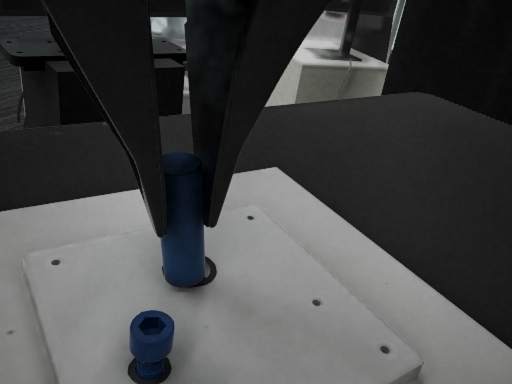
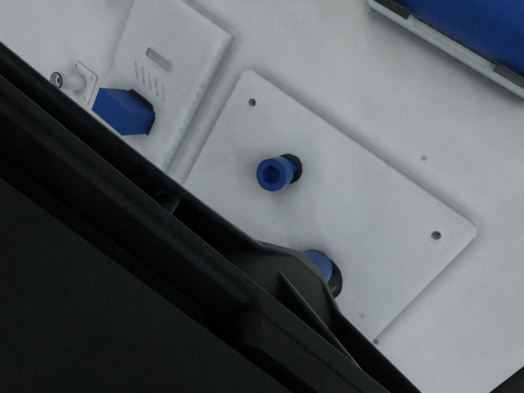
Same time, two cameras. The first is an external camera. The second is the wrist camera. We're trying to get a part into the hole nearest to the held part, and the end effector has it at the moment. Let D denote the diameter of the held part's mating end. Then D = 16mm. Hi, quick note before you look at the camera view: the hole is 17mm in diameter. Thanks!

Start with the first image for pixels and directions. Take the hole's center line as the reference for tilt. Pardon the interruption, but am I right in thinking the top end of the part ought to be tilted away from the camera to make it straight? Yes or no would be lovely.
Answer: Yes
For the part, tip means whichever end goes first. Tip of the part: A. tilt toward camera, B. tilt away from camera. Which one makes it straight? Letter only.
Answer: A
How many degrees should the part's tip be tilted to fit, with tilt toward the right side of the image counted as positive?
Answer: -7°
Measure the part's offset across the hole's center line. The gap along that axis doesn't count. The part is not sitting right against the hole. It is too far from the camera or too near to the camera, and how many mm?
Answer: Too near to the camera, by 5.7 mm.
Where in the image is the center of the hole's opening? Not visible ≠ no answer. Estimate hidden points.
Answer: x=189, y=268
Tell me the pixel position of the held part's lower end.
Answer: x=185, y=273
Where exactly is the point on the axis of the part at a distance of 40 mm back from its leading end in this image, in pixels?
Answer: x=178, y=187
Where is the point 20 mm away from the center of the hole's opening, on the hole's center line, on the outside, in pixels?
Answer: x=193, y=228
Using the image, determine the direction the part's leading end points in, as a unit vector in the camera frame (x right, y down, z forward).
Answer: [-0.03, 0.84, 0.54]
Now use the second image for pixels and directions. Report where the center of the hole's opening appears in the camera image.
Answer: x=317, y=278
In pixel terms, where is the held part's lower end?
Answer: x=313, y=267
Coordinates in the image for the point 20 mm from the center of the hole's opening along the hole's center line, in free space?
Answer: x=303, y=298
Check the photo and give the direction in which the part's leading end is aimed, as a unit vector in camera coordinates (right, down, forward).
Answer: [0.33, -0.11, 0.94]
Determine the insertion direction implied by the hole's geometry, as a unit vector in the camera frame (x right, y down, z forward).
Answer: [0.41, -0.20, 0.89]
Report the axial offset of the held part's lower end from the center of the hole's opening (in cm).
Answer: 0.20 cm
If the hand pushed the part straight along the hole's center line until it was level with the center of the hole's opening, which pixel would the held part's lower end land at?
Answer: x=315, y=265
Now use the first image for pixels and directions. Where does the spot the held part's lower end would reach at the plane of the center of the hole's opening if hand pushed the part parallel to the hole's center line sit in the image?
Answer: x=184, y=277
